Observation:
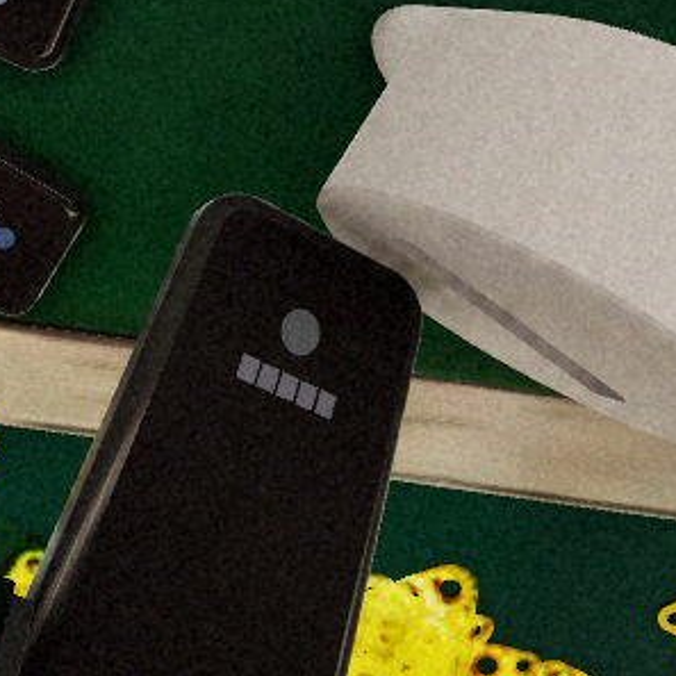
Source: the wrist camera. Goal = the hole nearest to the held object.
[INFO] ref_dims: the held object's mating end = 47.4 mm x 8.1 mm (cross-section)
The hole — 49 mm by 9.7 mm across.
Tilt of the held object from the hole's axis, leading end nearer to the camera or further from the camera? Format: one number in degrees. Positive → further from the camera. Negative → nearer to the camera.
7.0
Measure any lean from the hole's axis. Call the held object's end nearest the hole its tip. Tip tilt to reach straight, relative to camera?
7.0° toward the camera.
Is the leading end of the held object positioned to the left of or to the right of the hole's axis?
Left
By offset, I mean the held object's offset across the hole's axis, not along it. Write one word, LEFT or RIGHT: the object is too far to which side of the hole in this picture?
LEFT
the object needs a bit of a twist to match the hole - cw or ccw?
ccw
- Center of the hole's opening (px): [504, 319]
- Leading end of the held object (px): [322, 235]
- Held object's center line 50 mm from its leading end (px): [224, 548]
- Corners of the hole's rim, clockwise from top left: [381, 237], [404, 237], [636, 406], [594, 393]
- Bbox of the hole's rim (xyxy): [381, 237, 636, 406]
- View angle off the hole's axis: 77.1 degrees
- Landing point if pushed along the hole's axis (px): [335, 215]
